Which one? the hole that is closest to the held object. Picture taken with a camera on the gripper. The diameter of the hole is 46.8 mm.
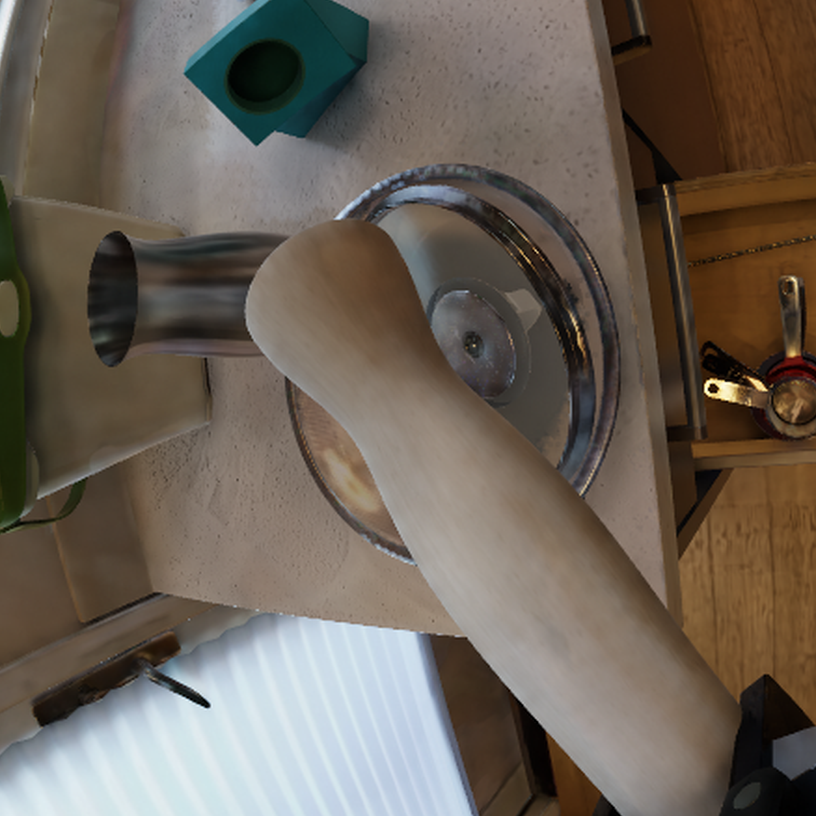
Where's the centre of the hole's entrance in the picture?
(264, 76)
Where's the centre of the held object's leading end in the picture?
(319, 284)
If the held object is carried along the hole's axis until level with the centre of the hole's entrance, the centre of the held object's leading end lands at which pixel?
(266, 72)
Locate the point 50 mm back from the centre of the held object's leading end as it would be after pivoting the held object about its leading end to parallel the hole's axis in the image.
(360, 412)
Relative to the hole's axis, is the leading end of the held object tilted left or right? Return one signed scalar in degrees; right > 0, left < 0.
-11
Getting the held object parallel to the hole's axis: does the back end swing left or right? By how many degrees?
left, 11 degrees
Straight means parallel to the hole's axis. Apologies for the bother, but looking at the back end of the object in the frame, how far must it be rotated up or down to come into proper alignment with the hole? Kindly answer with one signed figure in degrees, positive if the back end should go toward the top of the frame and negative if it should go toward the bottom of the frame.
+11°
